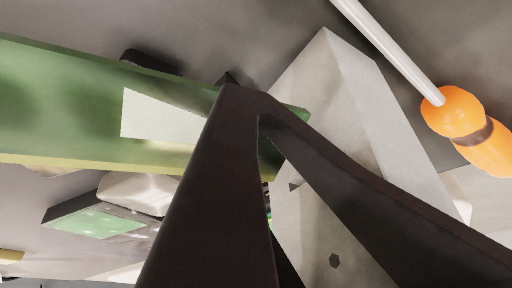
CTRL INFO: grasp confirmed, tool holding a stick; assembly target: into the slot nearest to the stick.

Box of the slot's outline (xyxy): [288, 145, 346, 192]
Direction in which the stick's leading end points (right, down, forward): [0.88, 0.13, 0.46]
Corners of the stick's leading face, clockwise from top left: (306, 108), (311, 114), (273, 182), (269, 174)
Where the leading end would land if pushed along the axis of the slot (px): (318, 158)
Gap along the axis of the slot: 14.6 mm

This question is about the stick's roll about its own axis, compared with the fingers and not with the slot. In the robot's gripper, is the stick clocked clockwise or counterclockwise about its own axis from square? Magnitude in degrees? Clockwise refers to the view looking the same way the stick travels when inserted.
Counterclockwise, 10°
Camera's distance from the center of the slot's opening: 9.8 cm

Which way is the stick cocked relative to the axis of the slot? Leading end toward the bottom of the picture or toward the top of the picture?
Up

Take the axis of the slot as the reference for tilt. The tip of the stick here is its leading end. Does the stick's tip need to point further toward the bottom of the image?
Yes
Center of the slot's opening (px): (314, 171)
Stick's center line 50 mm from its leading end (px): (132, 123)
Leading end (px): (288, 147)

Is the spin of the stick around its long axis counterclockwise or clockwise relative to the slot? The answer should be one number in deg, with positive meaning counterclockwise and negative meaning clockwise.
20
